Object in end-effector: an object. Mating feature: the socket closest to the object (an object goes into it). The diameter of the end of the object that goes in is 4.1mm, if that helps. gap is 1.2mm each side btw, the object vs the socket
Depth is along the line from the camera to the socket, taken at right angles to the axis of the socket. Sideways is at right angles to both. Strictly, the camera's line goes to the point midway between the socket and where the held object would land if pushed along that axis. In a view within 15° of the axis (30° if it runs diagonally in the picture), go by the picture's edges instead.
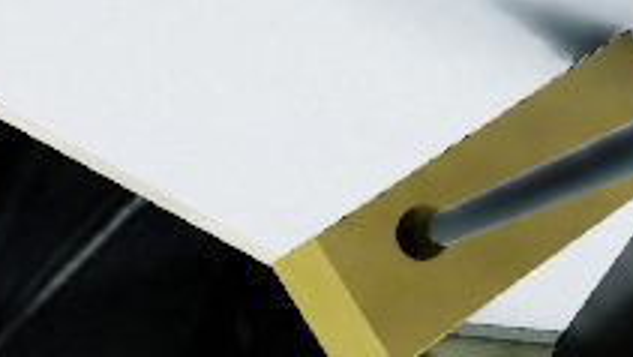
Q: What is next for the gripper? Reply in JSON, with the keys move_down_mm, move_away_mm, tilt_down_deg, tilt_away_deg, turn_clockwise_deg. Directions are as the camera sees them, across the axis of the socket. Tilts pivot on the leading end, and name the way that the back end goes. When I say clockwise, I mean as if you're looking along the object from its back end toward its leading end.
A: {"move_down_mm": -0.7, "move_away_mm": 2.2, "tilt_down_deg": -2, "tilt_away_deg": -4, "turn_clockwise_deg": 0}
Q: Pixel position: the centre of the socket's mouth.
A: (423, 232)
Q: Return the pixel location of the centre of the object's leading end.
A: (442, 229)
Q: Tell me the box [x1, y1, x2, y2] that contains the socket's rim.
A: [395, 204, 450, 260]
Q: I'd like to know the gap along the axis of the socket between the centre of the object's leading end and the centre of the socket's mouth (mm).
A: 13.9
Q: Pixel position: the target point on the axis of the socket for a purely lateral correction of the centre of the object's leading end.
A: (456, 214)
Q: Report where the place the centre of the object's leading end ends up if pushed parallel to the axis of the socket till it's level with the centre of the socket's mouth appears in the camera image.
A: (409, 246)
